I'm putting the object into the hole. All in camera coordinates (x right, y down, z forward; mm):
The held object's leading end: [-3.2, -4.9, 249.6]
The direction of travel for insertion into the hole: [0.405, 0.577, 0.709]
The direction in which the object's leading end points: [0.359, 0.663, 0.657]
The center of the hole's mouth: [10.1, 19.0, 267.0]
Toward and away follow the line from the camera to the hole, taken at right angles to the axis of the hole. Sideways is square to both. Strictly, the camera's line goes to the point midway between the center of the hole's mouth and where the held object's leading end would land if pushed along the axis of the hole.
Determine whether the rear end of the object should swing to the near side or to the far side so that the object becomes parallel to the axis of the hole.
near side
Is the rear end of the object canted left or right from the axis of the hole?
right
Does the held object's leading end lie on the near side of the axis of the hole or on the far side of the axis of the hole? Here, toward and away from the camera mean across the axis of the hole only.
far side
